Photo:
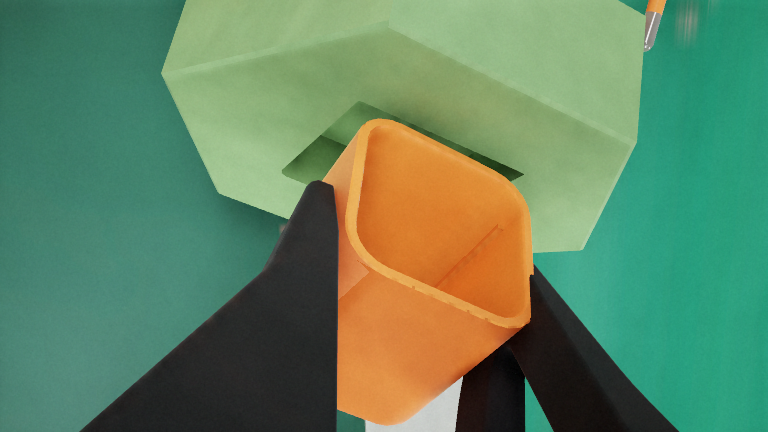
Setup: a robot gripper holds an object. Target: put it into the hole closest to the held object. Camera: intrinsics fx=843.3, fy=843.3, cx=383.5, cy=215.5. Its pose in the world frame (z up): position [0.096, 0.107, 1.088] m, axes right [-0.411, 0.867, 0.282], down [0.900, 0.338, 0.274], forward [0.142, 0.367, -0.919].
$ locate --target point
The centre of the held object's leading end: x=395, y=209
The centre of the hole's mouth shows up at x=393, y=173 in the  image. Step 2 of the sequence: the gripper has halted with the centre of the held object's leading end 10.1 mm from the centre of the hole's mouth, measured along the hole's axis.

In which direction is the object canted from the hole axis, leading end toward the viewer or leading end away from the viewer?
Away
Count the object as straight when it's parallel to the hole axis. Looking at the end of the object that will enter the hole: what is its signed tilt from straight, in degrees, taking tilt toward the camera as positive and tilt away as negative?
-22°
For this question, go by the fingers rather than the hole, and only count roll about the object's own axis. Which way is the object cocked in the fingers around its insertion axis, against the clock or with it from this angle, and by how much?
With the clock, 5°
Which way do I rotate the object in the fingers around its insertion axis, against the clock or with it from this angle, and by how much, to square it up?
Against the clock, 5°
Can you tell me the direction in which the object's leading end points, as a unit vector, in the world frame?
[-0.56, 0.09, -0.82]
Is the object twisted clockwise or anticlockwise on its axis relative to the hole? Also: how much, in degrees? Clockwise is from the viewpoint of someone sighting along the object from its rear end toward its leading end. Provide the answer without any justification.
Anticlockwise, 1°
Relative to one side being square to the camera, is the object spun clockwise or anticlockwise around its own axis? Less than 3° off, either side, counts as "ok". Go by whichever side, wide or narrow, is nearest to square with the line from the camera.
Clockwise
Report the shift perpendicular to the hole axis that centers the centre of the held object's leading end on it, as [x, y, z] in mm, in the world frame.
[3.6, 1.1, -5.3]
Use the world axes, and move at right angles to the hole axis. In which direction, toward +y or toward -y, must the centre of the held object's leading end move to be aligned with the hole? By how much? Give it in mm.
+y, 1.1 mm
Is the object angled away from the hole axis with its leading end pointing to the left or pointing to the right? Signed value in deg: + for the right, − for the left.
-4
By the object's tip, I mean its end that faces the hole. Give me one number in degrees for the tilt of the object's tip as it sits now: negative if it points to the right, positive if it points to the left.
+4°
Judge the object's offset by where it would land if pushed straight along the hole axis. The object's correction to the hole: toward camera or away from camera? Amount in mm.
Away from camera, 6.4 mm.
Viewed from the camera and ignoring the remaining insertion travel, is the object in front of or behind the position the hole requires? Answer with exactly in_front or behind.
in_front
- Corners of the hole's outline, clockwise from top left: x=277, y=173, x=359, y=100, x=525, y=174, x=420, y=229
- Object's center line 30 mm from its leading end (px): x=382, y=348
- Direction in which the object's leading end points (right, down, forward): [0.07, -0.70, 0.71]
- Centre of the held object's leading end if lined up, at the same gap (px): x=384, y=222
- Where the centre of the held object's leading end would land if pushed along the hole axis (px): x=405, y=159
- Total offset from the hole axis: 6.6 mm
